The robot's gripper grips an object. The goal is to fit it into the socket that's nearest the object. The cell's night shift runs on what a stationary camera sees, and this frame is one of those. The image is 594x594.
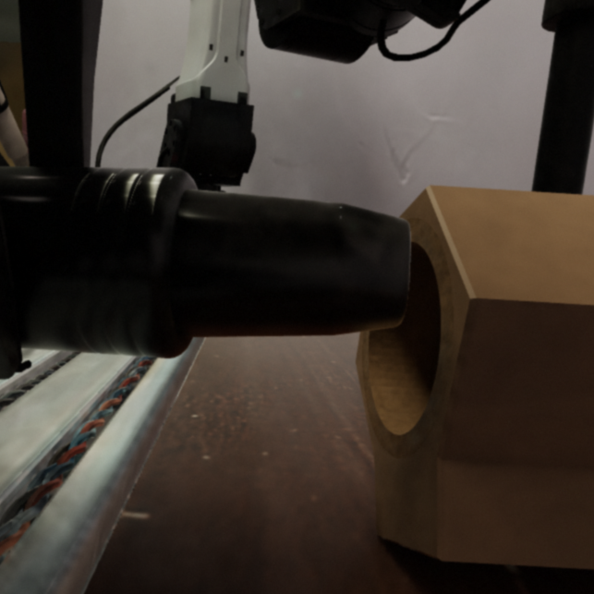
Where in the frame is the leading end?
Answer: (404, 274)

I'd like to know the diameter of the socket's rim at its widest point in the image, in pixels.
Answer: 193

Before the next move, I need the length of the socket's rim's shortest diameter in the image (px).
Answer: 71

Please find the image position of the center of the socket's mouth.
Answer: (398, 338)

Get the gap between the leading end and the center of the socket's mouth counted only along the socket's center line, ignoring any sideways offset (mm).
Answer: 4.5

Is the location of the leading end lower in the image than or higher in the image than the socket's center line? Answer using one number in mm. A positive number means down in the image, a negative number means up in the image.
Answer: -10.7

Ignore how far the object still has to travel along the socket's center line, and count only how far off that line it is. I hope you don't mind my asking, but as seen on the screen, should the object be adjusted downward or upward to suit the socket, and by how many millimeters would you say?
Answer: Downward, 10.7 mm

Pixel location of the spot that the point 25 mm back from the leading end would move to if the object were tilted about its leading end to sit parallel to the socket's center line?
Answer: (245, 264)

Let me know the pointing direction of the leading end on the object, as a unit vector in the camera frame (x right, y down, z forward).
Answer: [0.97, 0.06, -0.22]

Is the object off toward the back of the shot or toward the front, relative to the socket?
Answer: Toward the front

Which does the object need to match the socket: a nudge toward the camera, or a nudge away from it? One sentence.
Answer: It needs a nudge away from the camera.

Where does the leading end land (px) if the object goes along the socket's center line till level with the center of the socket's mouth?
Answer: (433, 275)

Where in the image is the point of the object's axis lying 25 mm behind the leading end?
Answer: (246, 267)

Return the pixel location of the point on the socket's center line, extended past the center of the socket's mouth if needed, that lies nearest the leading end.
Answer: (373, 336)

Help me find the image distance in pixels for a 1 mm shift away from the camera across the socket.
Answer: 2.1

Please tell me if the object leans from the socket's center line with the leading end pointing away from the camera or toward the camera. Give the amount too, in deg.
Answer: 13° toward

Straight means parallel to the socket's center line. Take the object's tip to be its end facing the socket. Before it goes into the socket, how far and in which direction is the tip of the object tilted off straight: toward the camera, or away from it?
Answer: 13° toward the camera
